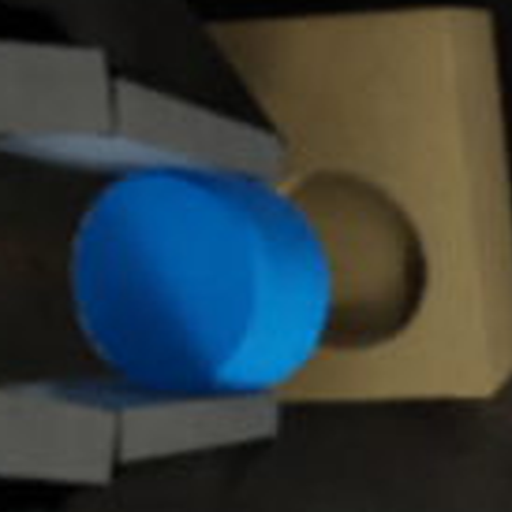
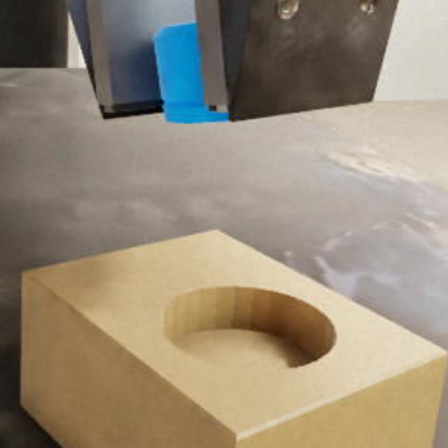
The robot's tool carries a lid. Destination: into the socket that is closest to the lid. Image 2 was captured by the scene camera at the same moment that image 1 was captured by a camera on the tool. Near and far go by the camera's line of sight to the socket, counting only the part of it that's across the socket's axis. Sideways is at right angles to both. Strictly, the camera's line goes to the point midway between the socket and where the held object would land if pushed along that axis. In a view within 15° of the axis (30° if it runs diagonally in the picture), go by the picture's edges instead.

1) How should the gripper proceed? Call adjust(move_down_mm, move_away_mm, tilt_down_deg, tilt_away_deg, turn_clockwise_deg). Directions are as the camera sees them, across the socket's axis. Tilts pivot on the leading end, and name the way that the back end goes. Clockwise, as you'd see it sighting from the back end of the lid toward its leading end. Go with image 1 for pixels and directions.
adjust(3.4, 1.5, 15, -1, 0)
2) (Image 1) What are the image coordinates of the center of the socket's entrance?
x=337, y=262
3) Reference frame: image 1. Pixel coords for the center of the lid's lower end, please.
x=233, y=285
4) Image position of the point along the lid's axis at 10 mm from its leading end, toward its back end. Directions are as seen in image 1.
x=189, y=283
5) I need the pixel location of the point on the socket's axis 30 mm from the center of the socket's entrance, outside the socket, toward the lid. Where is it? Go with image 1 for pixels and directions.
x=262, y=299
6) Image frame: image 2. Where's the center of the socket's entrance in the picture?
x=247, y=324
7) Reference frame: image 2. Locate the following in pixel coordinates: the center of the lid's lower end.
x=254, y=108
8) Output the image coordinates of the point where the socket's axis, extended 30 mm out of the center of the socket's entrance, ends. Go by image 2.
x=263, y=162
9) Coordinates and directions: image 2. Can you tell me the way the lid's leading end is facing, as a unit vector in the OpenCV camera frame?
[0.15, 0.97, 0.20]
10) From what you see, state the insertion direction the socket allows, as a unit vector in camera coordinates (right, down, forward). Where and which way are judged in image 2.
[-0.08, 0.95, 0.31]
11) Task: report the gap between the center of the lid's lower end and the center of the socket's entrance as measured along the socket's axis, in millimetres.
38.3
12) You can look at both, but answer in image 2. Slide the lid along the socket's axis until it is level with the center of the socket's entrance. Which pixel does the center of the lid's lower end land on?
x=235, y=315
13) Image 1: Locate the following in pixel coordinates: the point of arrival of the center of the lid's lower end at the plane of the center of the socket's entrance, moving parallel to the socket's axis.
x=335, y=241
